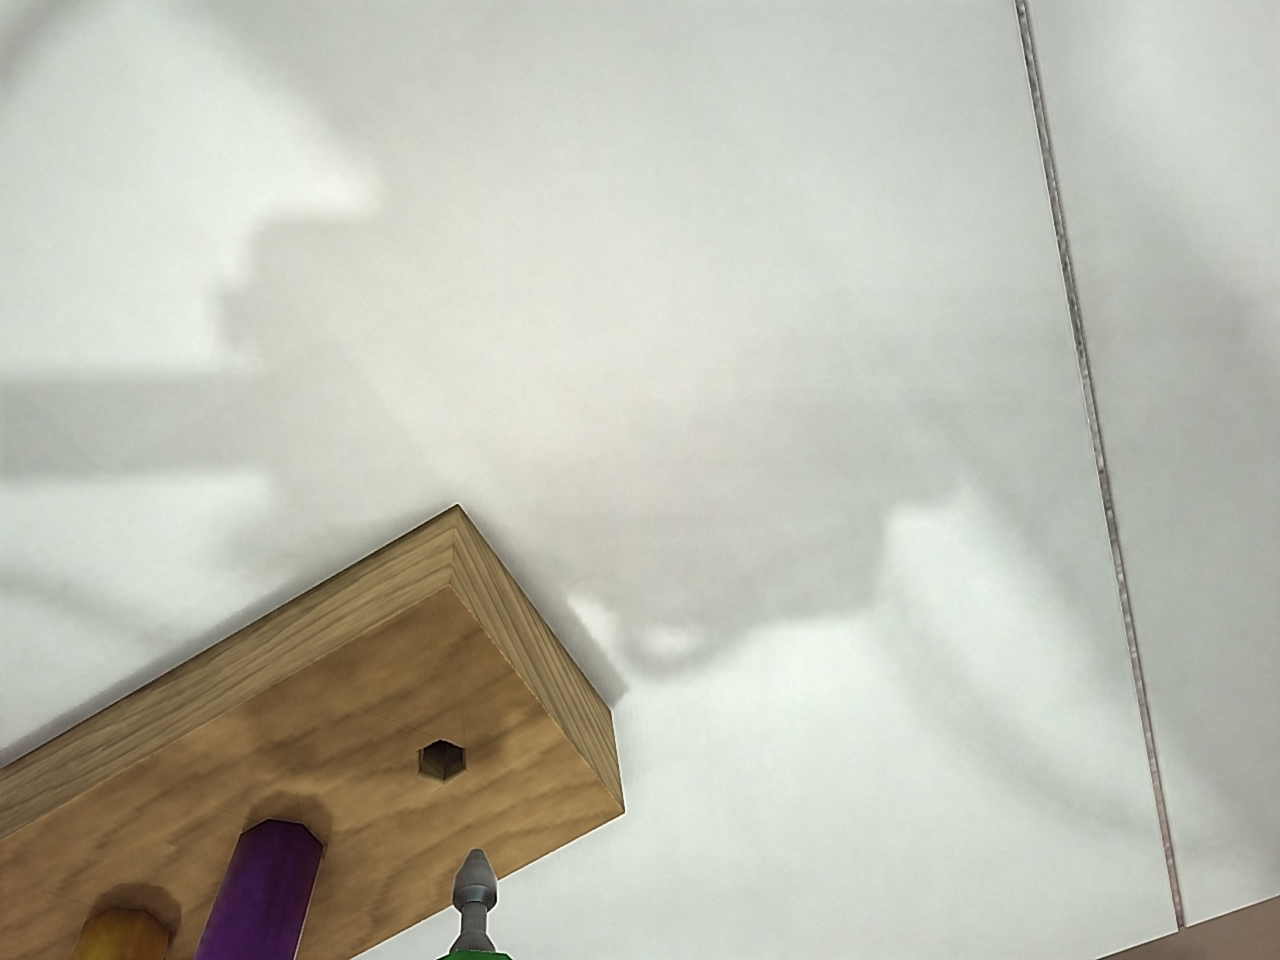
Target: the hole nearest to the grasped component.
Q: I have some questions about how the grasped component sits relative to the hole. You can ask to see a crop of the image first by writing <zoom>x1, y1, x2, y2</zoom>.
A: <zoom>240, 400, 800, 960</zoom>
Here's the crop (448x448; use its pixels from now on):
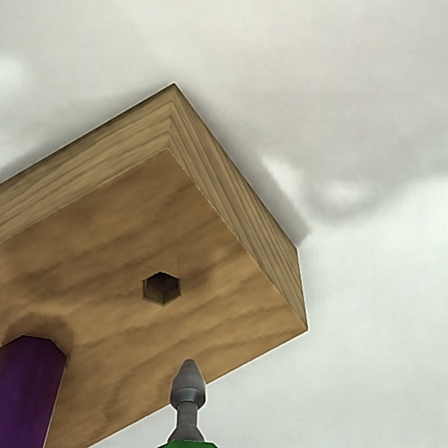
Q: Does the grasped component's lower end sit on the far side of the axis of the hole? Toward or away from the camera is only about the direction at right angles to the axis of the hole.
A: no
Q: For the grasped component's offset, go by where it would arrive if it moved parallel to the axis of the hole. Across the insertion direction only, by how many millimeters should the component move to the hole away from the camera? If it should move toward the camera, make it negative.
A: +8.7 mm
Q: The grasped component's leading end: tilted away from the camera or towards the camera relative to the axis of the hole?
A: towards
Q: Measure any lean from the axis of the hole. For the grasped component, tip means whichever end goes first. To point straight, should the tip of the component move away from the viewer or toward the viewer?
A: away
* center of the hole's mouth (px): (161, 289)
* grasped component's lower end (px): (189, 361)
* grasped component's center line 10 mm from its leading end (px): (186, 425)
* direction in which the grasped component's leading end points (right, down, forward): [-0.10, -0.50, 0.86]
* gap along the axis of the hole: 26.1 mm
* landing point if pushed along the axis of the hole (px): (194, 247)
